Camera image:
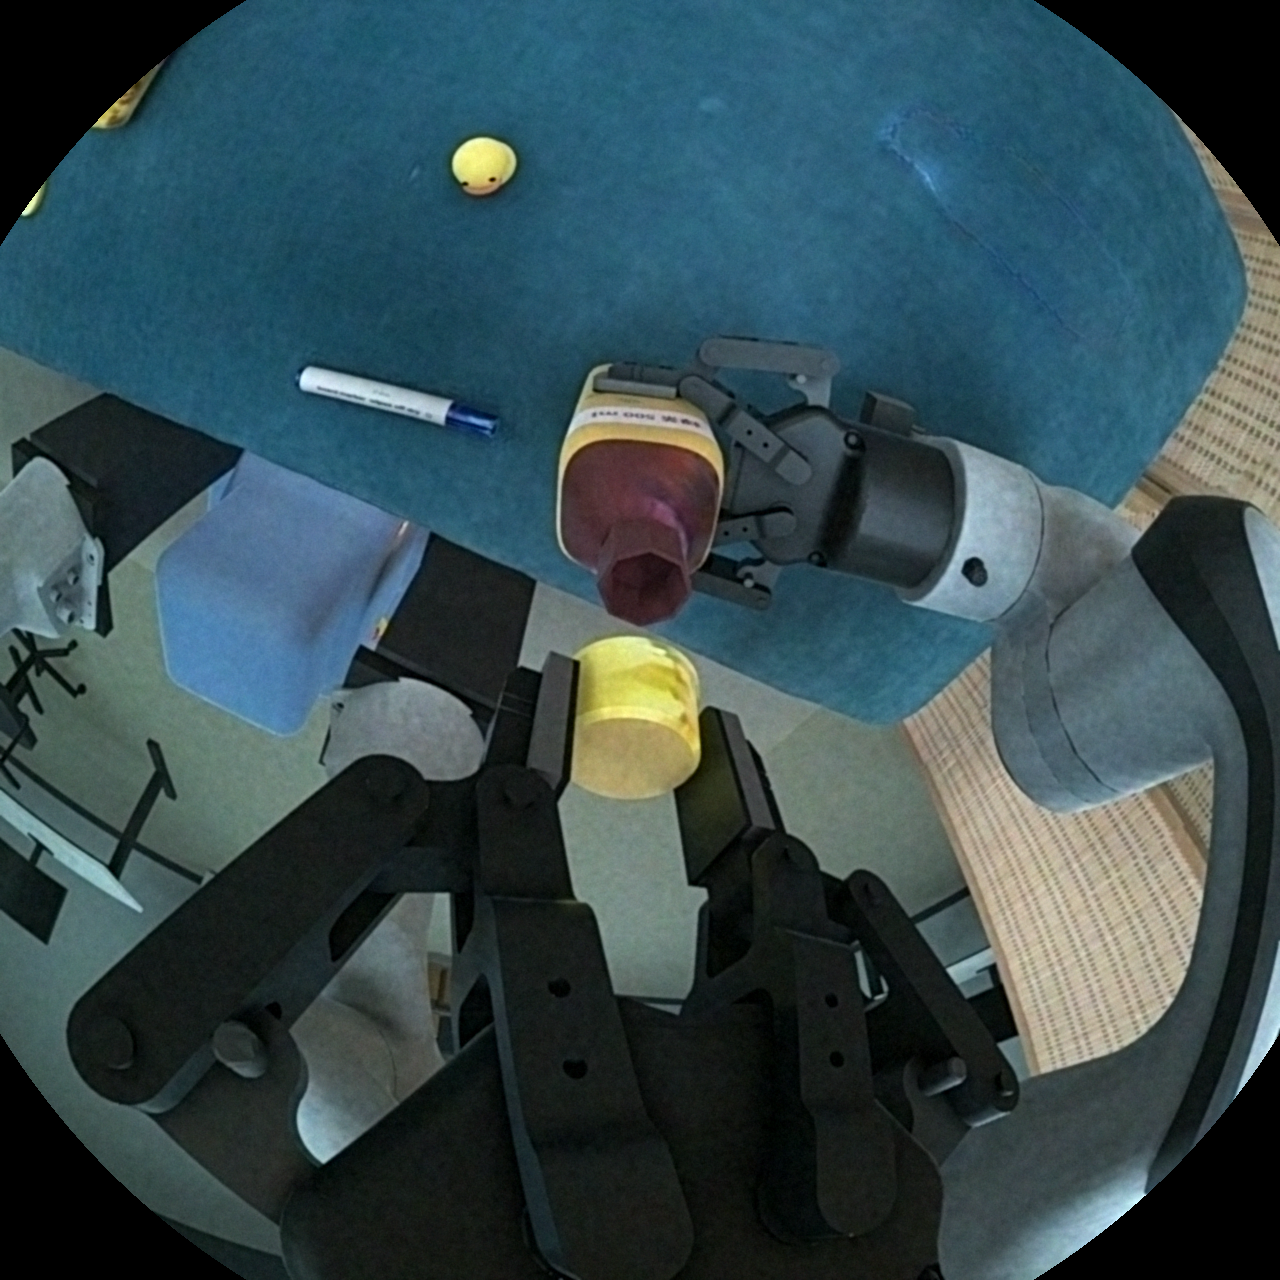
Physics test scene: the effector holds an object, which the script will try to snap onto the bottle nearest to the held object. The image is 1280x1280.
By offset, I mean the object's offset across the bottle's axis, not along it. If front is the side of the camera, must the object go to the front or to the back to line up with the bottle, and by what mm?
To the front, 5 mm.
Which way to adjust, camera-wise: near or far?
Near.
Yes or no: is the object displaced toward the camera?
No
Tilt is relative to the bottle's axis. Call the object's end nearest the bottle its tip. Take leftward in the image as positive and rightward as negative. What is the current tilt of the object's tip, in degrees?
-2°
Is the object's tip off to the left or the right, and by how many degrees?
The right, 2°
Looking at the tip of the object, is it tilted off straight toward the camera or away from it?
Away
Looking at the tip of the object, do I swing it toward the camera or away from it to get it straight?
Toward
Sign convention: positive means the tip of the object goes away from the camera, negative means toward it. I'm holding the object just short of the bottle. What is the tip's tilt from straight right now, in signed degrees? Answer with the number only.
2
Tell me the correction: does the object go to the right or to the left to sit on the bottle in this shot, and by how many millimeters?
To the right, 5 millimeters
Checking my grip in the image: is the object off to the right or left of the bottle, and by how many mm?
Left, 5 mm
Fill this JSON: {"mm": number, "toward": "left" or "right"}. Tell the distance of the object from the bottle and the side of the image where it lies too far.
{"mm": 5, "toward": "left"}
